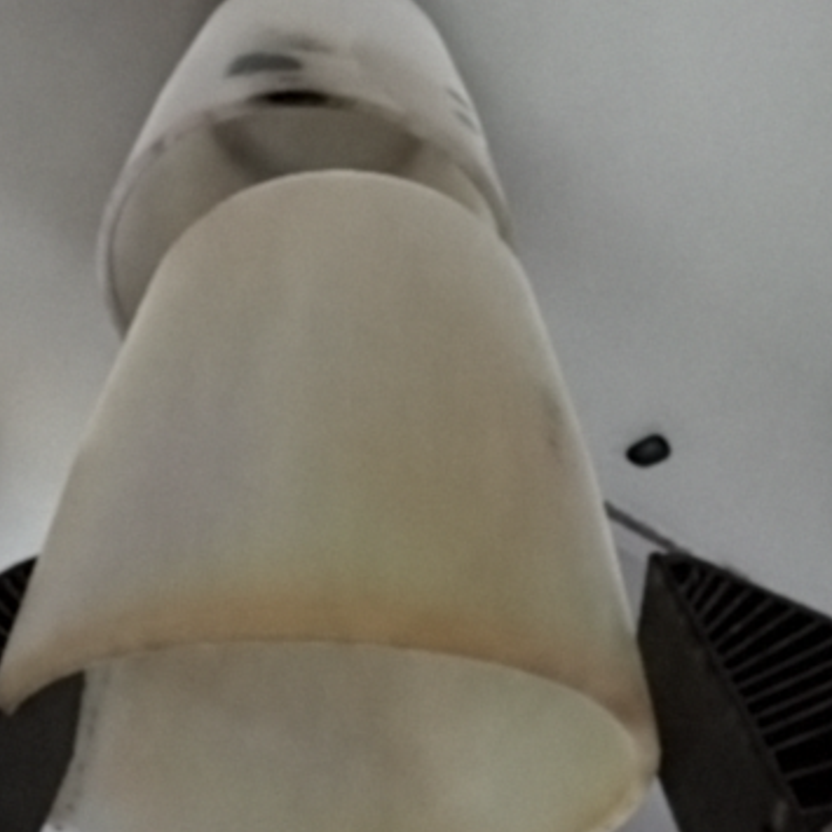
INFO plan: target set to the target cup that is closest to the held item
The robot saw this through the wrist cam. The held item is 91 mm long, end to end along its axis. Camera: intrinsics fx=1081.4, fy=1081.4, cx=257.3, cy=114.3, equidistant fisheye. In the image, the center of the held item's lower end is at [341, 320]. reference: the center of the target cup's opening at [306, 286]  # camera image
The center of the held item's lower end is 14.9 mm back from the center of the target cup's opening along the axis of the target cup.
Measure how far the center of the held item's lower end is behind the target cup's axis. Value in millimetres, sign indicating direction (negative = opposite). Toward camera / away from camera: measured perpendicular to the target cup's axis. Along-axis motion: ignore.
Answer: -4.0

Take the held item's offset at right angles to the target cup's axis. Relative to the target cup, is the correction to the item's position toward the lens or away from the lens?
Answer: Away from the lens

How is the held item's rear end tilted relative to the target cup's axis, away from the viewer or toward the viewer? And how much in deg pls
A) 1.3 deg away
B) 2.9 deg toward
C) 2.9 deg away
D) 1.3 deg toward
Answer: C

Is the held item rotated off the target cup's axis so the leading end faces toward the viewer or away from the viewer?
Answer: toward

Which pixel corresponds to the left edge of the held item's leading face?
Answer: [159, 309]

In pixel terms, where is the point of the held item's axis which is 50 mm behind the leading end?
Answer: [331, 545]

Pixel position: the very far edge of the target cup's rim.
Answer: [300, 430]

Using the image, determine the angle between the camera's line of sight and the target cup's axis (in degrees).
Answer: 36.5 deg

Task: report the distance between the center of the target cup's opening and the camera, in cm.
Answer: 20.7 cm

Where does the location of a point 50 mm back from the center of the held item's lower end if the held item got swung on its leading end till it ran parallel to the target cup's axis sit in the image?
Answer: [333, 534]

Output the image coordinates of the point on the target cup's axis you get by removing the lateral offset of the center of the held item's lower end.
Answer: [302, 335]

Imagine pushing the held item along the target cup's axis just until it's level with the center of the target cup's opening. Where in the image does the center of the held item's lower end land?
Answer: [342, 271]

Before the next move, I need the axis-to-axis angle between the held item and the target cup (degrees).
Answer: 2.9 deg
